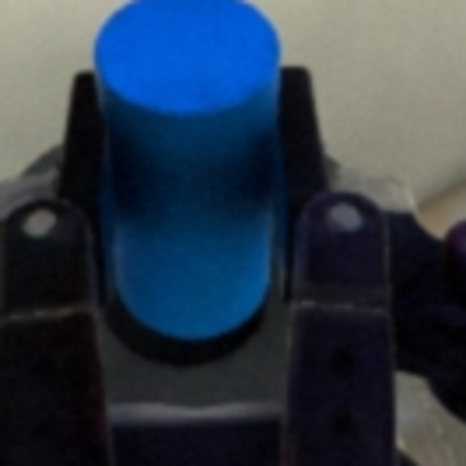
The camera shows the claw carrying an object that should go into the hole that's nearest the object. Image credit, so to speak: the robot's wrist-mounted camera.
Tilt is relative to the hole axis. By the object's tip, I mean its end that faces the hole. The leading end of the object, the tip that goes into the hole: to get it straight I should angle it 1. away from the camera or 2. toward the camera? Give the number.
1

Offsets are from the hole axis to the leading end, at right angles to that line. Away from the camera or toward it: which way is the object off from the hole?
toward

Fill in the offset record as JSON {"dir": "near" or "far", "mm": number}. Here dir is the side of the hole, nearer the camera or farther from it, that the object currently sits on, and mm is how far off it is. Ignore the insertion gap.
{"dir": "near", "mm": 3.8}

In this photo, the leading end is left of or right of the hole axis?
right

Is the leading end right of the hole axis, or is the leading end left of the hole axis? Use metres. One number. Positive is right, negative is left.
0.0019

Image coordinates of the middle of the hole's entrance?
[183, 283]

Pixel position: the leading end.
[193, 272]

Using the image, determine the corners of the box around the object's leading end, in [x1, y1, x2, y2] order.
[116, 212, 268, 339]

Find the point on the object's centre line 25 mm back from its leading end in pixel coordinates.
[190, 189]

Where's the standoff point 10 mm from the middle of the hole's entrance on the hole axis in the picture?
[183, 258]

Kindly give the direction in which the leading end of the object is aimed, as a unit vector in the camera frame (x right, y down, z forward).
[0.02, 0.75, 0.66]

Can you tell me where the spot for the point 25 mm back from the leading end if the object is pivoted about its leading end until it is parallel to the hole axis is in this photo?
[192, 203]

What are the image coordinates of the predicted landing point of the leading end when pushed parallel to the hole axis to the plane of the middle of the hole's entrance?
[193, 300]
